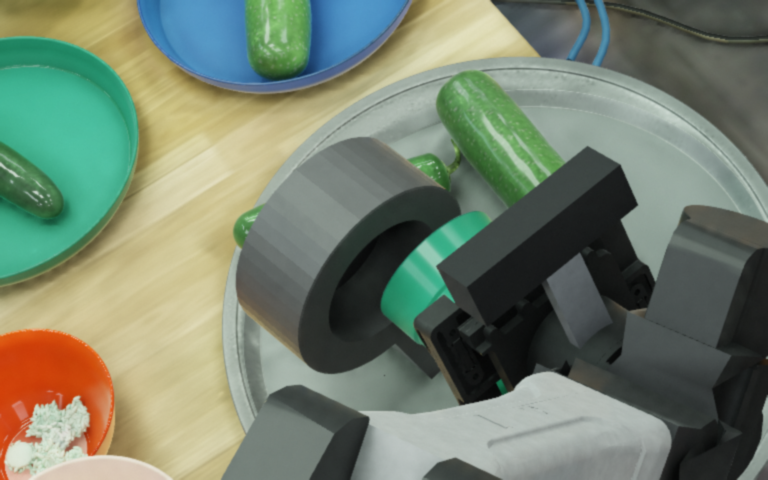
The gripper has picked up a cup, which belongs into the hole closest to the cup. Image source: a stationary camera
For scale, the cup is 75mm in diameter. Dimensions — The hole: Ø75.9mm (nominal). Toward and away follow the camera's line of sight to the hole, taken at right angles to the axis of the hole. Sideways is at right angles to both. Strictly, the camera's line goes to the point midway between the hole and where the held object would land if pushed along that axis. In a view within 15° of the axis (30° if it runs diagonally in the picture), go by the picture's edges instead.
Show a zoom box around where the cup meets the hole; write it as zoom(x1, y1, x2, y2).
zoom(280, 80, 580, 380)
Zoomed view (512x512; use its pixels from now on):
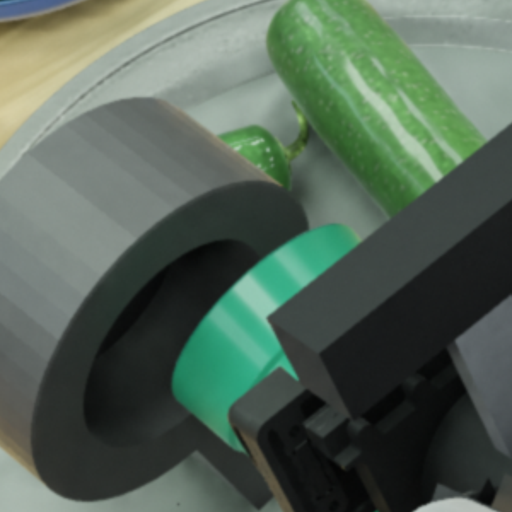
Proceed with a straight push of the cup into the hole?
No. Swing the cup's back end 7° toward the top of the picture and 9° toward the viewer, pivoting on its leading end. Shift the cup 24.2 mm toward the bottom of the picture and 7.4 mm toward the viewer. Then push it straight in.
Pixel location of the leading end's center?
(263, 313)
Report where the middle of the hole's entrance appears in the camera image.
(175, 344)
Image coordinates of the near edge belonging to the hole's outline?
(125, 306)
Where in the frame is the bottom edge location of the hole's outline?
(98, 441)
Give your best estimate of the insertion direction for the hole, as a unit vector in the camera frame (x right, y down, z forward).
[-0.68, -0.53, 0.50]
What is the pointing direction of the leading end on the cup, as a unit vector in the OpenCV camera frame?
[-0.65, -0.67, 0.36]
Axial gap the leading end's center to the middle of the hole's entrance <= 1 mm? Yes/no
No
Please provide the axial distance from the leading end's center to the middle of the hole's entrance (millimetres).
13.4
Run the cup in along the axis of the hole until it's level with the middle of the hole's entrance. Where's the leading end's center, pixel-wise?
(233, 289)
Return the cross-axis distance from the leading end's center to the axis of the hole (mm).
25.3
